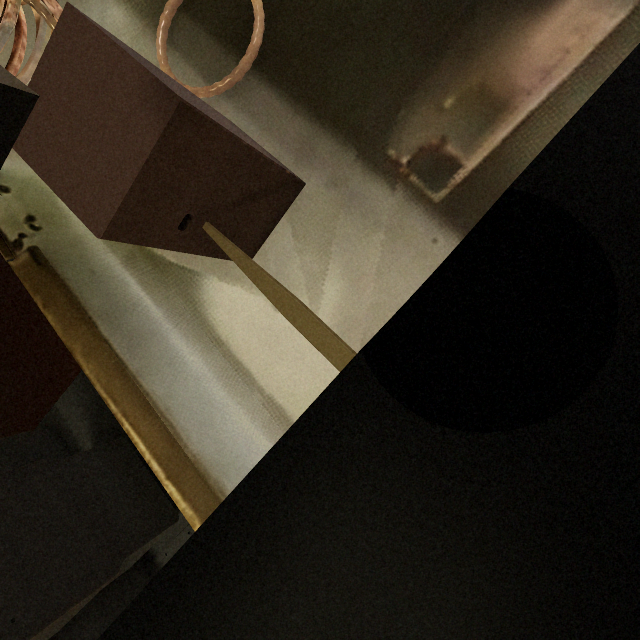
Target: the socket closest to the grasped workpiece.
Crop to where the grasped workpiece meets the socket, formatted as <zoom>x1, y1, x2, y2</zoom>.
<zoom>150, 180, 260, 290</zoom>
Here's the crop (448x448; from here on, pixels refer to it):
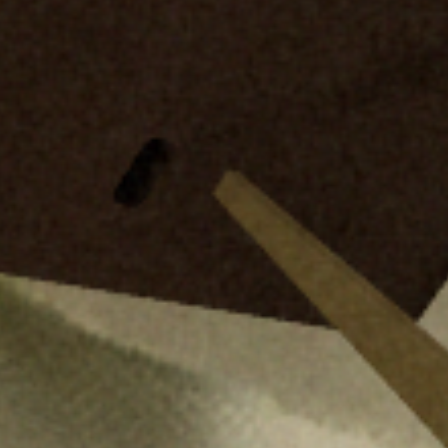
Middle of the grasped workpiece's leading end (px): (226, 183)
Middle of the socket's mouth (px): (144, 172)
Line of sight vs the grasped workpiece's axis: 57°
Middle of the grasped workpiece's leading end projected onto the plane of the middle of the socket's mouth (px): (195, 153)
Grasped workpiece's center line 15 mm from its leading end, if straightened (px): (348, 298)

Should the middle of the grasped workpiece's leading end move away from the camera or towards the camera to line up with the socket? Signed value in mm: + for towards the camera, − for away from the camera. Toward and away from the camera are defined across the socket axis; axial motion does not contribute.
3.0

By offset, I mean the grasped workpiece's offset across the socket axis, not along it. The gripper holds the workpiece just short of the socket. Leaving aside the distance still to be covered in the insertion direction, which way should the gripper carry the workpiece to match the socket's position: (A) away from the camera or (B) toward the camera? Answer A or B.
B

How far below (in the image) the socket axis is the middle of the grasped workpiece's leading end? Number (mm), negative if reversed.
-3.9

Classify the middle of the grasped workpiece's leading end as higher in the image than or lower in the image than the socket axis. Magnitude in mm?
3.9 mm higher

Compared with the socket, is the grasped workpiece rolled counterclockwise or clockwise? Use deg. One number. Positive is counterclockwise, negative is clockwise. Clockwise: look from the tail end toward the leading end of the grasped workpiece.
2

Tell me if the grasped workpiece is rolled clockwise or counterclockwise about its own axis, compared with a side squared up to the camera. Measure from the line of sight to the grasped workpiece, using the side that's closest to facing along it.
Counterclockwise
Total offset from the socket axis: 4.9 mm
